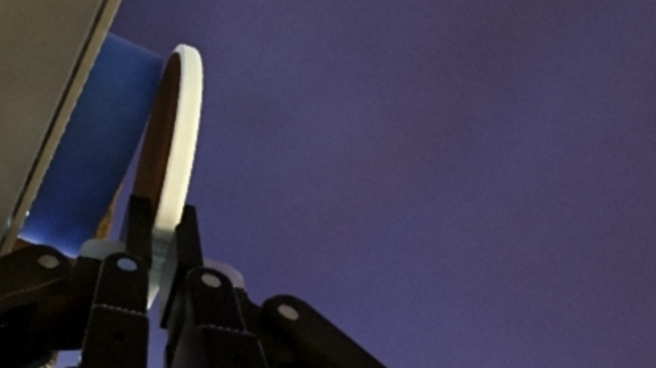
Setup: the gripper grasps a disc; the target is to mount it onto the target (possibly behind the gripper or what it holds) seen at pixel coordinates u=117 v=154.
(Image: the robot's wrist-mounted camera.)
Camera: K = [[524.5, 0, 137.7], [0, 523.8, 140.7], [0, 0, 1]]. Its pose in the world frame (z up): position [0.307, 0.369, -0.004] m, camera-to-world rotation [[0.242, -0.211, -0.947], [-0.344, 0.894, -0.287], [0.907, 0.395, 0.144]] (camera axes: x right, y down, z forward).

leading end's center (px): (145, 175)
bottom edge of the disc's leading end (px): (116, 307)
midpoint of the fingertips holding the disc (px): (155, 227)
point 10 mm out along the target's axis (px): (137, 163)
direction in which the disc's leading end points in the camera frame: [-0.97, -0.22, -0.07]
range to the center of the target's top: 22.8 cm
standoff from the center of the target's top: 10.4 mm
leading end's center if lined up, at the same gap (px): (138, 164)
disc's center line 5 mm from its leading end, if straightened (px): (157, 180)
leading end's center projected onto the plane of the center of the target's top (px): (121, 165)

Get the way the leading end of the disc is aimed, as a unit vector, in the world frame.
[-0.12, 0.16, -0.98]

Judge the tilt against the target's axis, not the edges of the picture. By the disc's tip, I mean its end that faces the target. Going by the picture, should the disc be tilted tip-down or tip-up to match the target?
tip-up

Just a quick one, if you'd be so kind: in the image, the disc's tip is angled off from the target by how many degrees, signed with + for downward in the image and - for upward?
+10.8°

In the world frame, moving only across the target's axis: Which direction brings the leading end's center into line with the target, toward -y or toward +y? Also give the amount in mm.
9.4 mm -y

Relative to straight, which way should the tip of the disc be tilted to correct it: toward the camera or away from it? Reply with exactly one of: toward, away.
toward

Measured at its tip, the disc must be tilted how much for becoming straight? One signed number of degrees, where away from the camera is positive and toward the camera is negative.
-4.7°

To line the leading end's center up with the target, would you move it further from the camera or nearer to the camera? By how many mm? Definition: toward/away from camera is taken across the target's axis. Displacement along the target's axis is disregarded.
Hard to tell from this view: probably between 19.0 mm further and 44.0 mm further. I'd look again from closer, or from another side.

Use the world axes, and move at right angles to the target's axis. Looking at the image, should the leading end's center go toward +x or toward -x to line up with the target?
-x

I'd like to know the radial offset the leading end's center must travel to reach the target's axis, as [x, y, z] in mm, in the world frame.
[-24.2, -9.4, 0.0]
